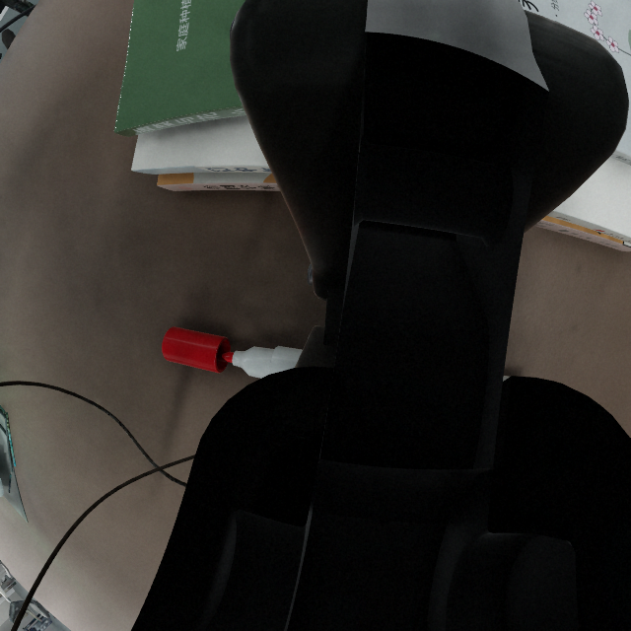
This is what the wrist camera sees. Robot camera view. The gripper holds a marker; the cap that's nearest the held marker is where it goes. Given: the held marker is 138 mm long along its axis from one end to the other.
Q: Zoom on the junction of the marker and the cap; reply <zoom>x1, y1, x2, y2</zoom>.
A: <zoom>190, 300, 300, 410</zoom>
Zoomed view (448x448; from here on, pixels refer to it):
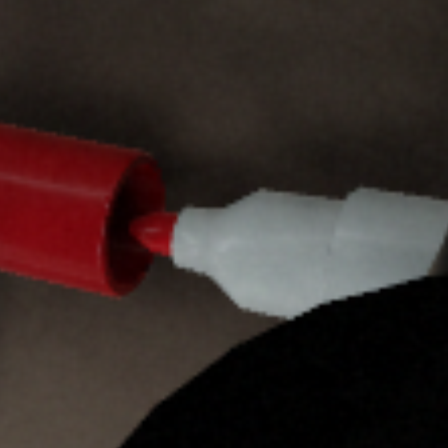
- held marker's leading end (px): (132, 227)
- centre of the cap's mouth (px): (134, 225)
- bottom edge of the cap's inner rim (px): (123, 286)
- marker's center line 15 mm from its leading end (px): (262, 250)
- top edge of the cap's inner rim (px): (147, 164)
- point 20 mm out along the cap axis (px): (304, 259)
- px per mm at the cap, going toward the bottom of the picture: 8.9
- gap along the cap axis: 1.3 mm
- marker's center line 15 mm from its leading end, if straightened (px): (261, 253)
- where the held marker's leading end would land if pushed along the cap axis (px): (121, 224)
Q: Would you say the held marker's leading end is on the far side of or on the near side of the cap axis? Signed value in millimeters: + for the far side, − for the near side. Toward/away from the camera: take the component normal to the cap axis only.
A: -3.6
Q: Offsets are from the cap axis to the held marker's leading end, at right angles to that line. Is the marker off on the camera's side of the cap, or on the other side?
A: the camera's side
